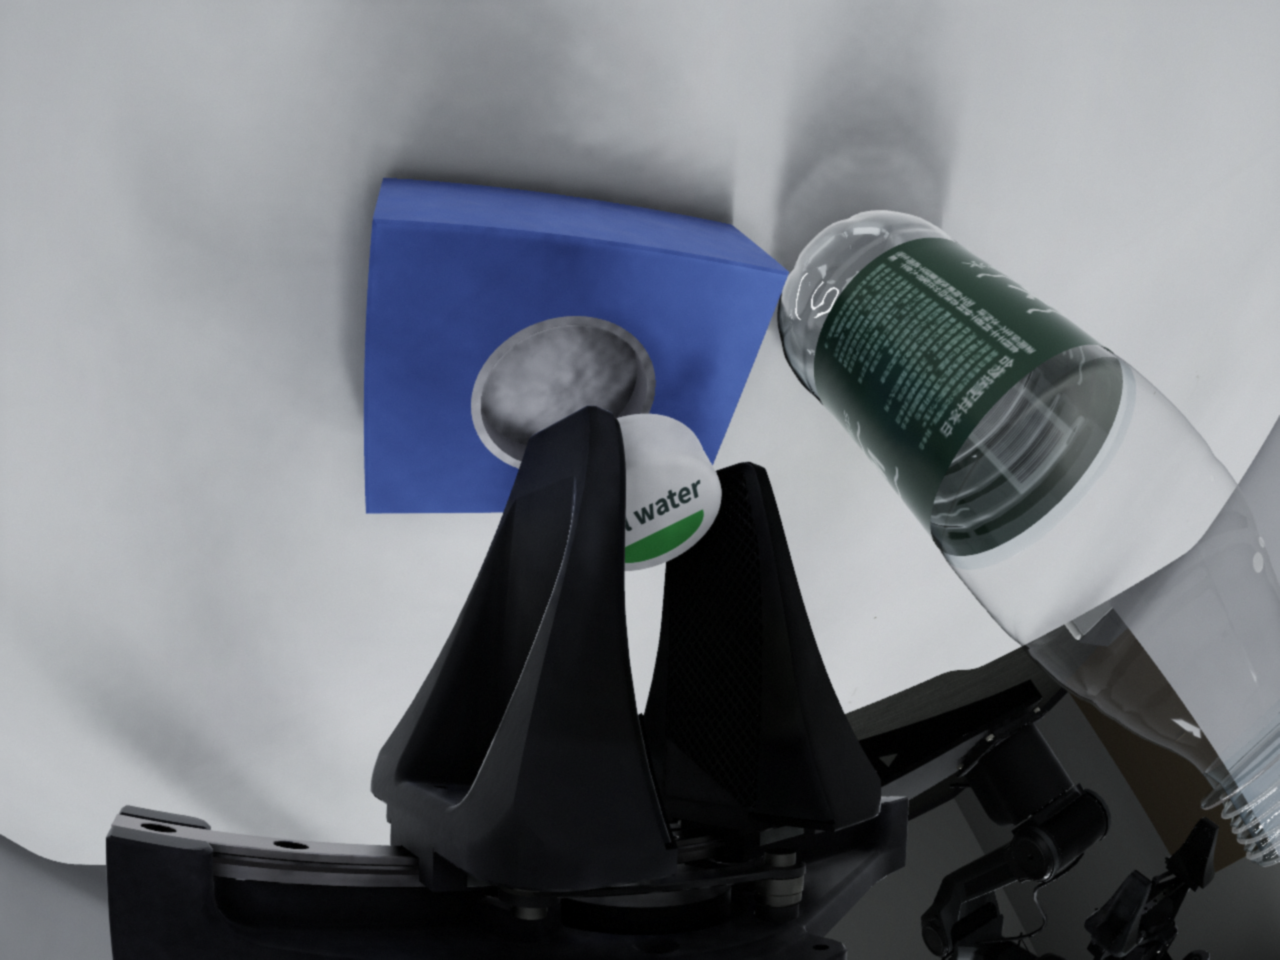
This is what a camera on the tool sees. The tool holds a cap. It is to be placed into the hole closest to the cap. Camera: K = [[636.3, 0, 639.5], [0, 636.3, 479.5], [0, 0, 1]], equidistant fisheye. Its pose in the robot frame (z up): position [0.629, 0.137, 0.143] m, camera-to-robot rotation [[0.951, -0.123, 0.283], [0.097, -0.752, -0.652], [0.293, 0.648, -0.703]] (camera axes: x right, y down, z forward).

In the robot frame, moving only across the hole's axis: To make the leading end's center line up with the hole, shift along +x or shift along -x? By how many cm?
-x, 0.89 cm
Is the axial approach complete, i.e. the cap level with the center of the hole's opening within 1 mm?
No
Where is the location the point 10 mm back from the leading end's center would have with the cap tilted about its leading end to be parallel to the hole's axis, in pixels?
[644, 511]
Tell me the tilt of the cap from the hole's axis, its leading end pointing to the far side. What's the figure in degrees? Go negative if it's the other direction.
-0.1
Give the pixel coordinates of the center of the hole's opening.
[565, 400]
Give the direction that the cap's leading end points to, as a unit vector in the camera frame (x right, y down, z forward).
[-0.29, -0.65, 0.70]
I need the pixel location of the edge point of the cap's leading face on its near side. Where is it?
[608, 420]
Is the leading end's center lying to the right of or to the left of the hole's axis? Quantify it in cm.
Right, 0.64 cm
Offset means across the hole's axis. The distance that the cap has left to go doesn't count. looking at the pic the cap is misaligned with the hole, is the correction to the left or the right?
to the left
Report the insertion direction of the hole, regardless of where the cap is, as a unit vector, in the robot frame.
[0.00, 0.00, -1.00]
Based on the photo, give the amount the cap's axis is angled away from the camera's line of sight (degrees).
44.8°
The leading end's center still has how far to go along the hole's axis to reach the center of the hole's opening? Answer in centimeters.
2.09 cm
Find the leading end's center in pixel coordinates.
[629, 477]
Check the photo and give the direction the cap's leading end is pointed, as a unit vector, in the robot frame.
[0.00, 0.00, -1.00]
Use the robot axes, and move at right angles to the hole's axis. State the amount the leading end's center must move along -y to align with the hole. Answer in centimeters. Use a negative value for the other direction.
-0.55
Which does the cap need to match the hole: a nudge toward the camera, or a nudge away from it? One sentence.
It needs a nudge toward the camera.
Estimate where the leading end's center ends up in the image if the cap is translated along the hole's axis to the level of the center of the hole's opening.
[603, 417]
